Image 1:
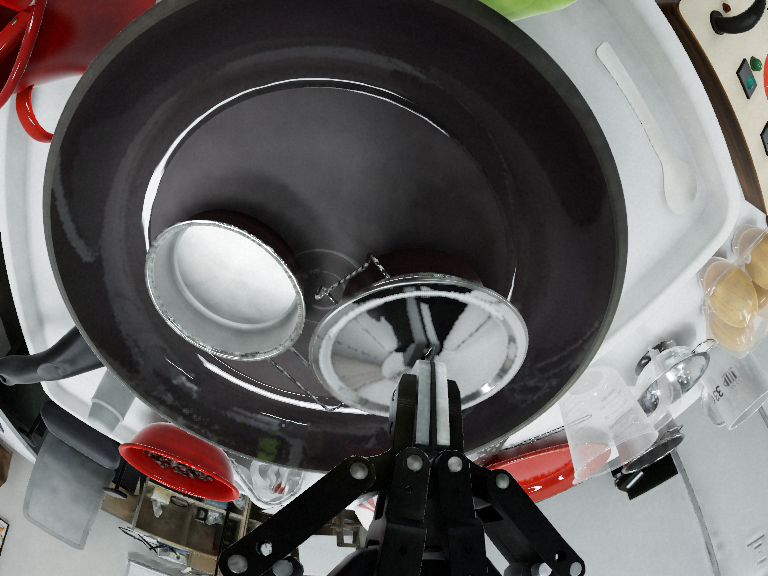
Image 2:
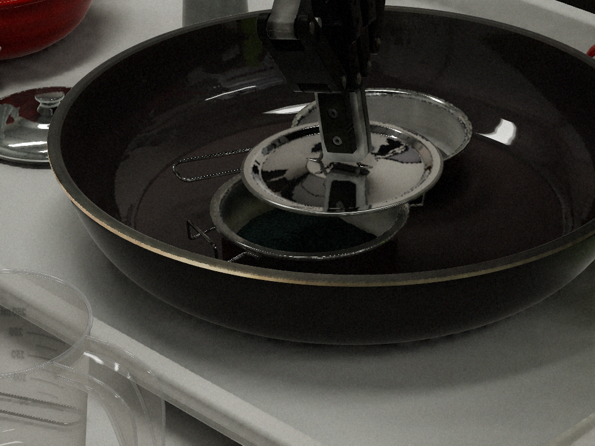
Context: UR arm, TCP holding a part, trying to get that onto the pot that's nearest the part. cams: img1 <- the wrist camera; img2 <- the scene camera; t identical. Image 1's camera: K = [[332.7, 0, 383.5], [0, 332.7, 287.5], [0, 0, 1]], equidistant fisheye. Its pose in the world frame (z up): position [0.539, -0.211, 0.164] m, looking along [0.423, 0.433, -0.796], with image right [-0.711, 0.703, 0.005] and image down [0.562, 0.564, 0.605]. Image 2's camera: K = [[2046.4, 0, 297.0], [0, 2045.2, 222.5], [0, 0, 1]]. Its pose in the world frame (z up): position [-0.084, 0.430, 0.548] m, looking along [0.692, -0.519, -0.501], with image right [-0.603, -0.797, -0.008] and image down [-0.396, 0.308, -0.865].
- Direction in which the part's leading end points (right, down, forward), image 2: [0.05, 0.87, 0.49]
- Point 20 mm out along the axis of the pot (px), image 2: (309, 170)
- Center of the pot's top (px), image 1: (418, 351)
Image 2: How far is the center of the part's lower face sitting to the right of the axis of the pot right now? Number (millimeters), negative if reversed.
16
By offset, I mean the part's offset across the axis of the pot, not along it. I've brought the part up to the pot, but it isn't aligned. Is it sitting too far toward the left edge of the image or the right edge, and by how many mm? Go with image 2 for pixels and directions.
The right edge, 16 mm
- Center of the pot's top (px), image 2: (309, 205)
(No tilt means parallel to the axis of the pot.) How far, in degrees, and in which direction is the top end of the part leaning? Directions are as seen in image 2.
2° to the left
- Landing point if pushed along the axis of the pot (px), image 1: (416, 330)
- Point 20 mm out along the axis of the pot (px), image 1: (421, 382)
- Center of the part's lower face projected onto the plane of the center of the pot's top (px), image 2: (341, 205)
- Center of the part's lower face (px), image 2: (341, 170)
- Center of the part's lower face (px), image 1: (420, 361)
